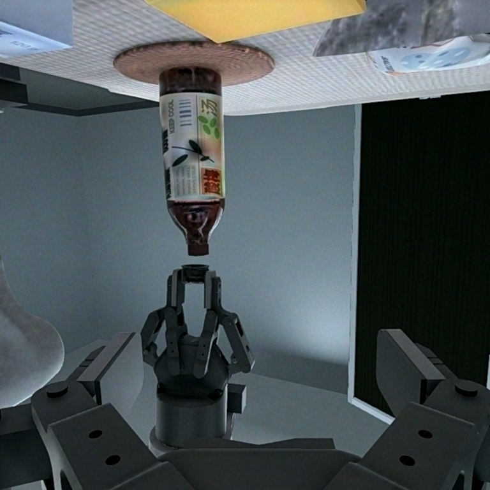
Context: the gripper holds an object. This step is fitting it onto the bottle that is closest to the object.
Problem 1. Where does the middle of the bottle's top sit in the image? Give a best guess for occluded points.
(198, 254)
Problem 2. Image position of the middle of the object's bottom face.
(195, 265)
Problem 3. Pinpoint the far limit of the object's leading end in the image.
(195, 264)
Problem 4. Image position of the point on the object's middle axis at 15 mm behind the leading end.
(195, 279)
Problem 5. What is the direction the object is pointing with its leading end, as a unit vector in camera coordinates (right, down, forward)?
[0.02, -1.00, -0.07]
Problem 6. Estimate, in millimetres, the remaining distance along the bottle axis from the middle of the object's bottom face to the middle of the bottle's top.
9.4 mm
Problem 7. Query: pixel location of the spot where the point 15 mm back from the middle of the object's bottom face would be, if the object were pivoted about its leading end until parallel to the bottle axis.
(196, 279)
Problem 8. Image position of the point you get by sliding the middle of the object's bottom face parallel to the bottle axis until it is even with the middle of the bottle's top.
(194, 257)
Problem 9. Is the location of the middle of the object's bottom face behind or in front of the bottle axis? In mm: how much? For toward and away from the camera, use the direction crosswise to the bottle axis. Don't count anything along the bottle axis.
Can't tell exactly from this view: probably between 23.0 mm in front and 0.0 mm. A closer look or another angle would help.
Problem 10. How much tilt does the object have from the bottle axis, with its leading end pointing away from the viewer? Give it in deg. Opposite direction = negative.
6
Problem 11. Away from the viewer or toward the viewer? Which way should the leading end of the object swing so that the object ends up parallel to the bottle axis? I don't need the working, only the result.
Toward
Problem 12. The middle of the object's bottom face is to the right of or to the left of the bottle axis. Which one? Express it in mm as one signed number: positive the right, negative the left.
-3.8
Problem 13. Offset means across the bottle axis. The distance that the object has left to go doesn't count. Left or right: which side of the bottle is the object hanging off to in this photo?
left
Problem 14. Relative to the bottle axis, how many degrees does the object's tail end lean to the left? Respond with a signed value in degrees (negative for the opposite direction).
3
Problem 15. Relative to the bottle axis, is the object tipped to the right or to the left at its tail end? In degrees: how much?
Left, 3°
